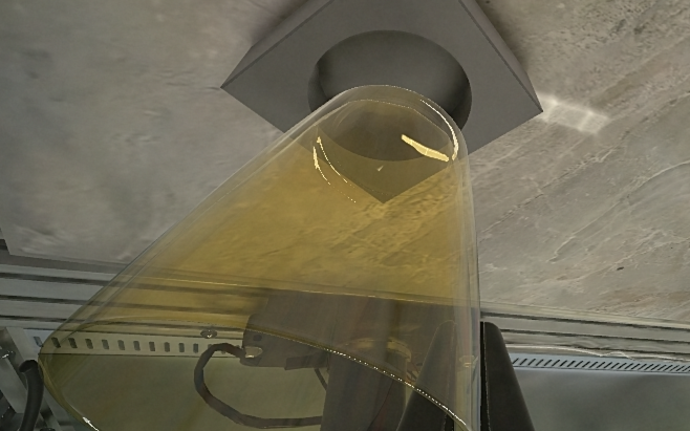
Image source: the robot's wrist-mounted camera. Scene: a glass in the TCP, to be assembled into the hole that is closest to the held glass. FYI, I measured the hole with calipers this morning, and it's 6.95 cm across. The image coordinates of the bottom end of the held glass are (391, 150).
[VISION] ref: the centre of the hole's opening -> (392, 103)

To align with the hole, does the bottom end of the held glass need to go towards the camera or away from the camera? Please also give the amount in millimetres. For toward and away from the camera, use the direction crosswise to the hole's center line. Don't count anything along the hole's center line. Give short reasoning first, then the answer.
Leading end at (391, 150), hole at (392, 103)
Gap along the axis ≈ 21.8 mm
Pushed straight in, it lands at (394, 116)
Its miss has a component of 13.1 px away from the camera
Scale that way ≈ 1.81 px/mm
Offset = 13.1 / 1.81 = 7.2 mm
=> towards, 7.2 mm
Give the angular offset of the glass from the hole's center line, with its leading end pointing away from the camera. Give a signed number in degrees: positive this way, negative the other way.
3
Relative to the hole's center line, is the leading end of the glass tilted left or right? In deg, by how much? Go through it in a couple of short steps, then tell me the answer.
Leading end at (391, 150)
50 mm back along its center line: (345, 257)
If it were straight, that would be at (381, 267)
The difference has a component of 36.3 px left
At about 3.54 px/mm, that's 36.3 / 3.54 = 10.3 mm
Its back end leans asin(10.3 / 50) = 12° that way, so its leading end points right
=> right, 12°
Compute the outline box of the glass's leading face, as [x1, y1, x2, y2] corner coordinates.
[316, 82, 467, 205]
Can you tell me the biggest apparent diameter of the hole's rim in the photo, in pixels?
164 px
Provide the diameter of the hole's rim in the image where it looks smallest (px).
130 px
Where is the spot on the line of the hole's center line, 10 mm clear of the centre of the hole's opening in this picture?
(391, 117)
